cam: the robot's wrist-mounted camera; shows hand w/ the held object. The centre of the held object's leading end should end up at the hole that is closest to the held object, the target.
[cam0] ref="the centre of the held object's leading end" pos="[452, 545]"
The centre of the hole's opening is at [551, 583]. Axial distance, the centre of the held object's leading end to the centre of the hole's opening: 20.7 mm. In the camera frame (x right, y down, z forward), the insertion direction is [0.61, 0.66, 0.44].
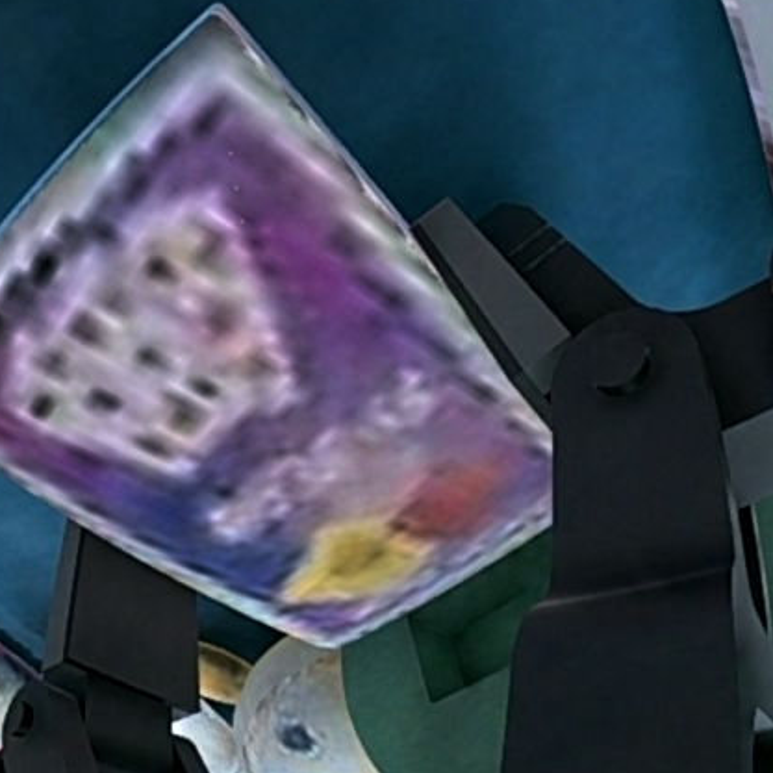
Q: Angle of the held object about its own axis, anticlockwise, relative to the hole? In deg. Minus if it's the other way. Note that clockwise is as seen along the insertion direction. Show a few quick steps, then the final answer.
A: Across its leading end, its midline runs from [328, 617] to [586, 452]
Matched to the hole, that would run from [328, 615] to [587, 454]
So it's rolled about 1° anticlockwise
Answer: 1
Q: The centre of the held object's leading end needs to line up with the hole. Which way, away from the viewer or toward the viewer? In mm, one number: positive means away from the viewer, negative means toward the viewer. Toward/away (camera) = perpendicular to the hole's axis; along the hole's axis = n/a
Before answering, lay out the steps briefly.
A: Leading end at [452, 545], hole at [551, 583]
Gap along the axis ≈ 20.7 mm
Pushed straight in, it lands at [502, 579]
Its miss has a component of 40.6 px away from the viewer
Scale that way ≈ 3.9 px/mm
Offset = 40.6 / 3.9 = 10.4 mm
Answer: -10.4
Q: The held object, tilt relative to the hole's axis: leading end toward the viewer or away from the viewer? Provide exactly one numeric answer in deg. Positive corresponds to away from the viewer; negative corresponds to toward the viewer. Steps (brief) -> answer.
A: If it were straight, the held object would be seen about 40° from end-on
It's seen about 39° from end-on
Its tail end leans 40 - 39 = 1° toward the viewer, so its leading end points away from the viewer
Answer: 1
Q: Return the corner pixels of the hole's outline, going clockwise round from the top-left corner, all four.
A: [406, 616], [659, 449], [719, 528], [430, 704]
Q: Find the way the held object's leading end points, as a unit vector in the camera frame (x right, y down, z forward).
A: [0.60, 0.66, 0.46]
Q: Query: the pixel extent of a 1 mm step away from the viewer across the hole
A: 4.1
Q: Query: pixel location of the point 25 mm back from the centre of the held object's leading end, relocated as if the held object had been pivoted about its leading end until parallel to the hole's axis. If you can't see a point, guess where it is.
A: [372, 488]
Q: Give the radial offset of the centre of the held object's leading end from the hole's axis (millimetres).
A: 11.6
